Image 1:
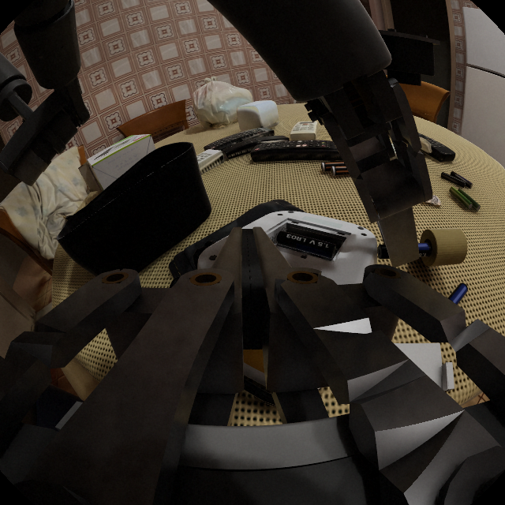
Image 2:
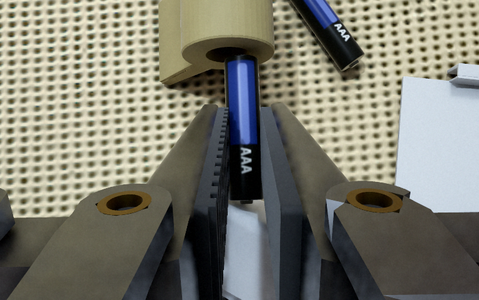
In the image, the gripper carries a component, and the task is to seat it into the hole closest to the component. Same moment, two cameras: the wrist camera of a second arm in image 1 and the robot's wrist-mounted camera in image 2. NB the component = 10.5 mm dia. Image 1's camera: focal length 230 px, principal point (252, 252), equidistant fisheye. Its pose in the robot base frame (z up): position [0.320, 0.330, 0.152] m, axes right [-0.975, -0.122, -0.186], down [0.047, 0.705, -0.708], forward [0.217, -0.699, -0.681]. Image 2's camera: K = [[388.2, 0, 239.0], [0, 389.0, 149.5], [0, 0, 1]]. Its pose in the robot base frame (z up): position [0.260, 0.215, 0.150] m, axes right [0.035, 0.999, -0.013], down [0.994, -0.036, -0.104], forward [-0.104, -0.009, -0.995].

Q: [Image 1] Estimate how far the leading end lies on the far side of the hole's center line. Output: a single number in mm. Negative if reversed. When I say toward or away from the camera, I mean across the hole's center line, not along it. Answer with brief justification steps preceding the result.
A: Image 1: leading end at (428, 249), hole at (427, 247)
Image 2: leading end at (241, 59), hole at (228, 55)
Let g be the gap along the axis, d the offset away from image 1's camera, and s the offset downward in image 1
s ≈ 1.5 mm
In image 1 it looks -0.4 mm out along the axis: 0.86 g + 0.52 d = -0.4
In image 2 it looks 4.0 mm across the axis (right is positive): -0.68 d + 0.73 s = 4.0
Solving: g = 2.1 mm, d = -4.3 mm
Final answer: -4.3
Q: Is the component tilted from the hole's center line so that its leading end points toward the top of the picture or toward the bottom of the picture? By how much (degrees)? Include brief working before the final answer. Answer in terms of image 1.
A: Leading end at (428, 249)
30 mm back along its center line: (395, 251)
If it were straight, that would be at (395, 251)
The difference has a component of 0.3 px toward the top of the picture
At about 1.37 px/mm, that's 0.3 / 1.37 = 0.2 mm
Its tail end leans asin(0.2 / 30) = 0° that way
Final answer: 0°
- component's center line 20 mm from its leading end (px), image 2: (243, 122)
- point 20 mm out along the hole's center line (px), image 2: (230, 117)
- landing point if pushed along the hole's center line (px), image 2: (240, 52)
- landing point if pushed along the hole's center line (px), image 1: (430, 249)
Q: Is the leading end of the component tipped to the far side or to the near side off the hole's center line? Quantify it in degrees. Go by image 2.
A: 1° to the far side
